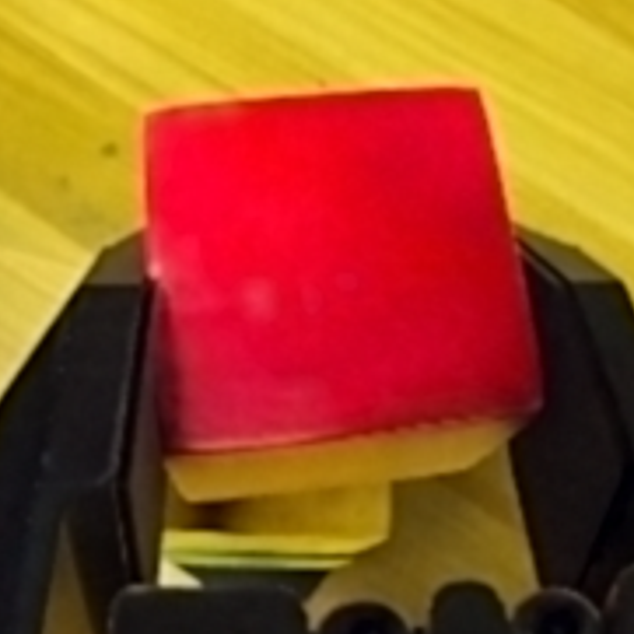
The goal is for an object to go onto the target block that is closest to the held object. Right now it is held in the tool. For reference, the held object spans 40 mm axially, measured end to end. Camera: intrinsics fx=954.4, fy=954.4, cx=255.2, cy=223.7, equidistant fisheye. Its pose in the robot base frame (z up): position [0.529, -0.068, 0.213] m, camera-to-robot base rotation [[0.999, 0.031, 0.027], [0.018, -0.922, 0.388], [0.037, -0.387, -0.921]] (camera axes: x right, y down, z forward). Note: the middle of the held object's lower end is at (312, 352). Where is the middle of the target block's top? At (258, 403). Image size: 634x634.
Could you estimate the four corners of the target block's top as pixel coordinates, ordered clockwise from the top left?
(129, 271), (390, 279), (395, 539), (114, 533)
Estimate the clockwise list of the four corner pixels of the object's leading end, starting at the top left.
(165, 236), (426, 215), (467, 472), (185, 502)
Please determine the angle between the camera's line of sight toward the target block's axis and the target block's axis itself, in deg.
12
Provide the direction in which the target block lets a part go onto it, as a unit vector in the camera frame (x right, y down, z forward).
[-0.04, 0.39, 0.92]
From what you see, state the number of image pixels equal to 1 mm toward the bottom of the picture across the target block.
6.9
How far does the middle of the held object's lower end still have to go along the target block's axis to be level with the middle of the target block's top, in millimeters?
Unclear from nearly end-on: roughly 0 to 7 mm. A side view would help.
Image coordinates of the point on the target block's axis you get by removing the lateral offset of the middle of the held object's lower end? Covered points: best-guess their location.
(258, 400)
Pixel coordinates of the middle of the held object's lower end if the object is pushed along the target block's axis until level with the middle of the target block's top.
(311, 355)
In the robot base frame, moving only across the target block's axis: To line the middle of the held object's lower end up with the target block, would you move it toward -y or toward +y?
-y
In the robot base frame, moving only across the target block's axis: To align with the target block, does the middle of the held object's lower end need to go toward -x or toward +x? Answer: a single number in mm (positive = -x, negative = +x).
7.6
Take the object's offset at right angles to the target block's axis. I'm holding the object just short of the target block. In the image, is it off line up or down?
up
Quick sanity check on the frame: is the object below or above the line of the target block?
Above
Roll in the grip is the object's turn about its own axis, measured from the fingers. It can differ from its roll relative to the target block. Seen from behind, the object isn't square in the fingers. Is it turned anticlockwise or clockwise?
anticlockwise
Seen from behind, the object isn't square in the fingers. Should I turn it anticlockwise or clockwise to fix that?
clockwise
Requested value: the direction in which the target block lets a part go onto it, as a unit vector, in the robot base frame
[0.00, 0.00, -1.00]
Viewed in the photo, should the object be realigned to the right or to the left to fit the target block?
Left
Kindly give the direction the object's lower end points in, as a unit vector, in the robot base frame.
[0.02, 0.01, -1.00]
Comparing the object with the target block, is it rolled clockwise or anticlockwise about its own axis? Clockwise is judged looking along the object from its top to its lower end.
anticlockwise
